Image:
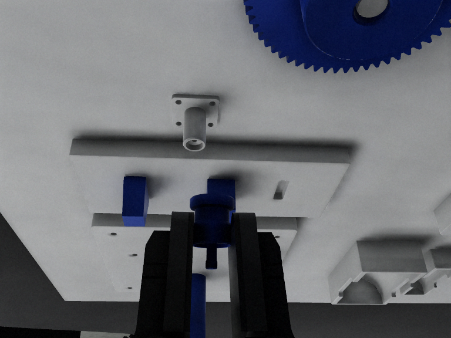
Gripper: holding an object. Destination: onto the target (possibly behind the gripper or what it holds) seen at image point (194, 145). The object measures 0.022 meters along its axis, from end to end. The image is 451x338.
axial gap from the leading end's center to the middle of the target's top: 24.0 mm
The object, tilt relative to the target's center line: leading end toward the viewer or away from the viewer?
toward
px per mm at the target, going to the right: 2.8
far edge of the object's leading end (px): (211, 203)
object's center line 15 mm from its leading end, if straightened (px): (212, 241)
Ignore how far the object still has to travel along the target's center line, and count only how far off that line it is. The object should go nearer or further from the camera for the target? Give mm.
Further, 3.3 mm.
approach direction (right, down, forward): [-0.02, -0.84, 0.55]
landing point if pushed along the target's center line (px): (212, 139)
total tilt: 15.2°
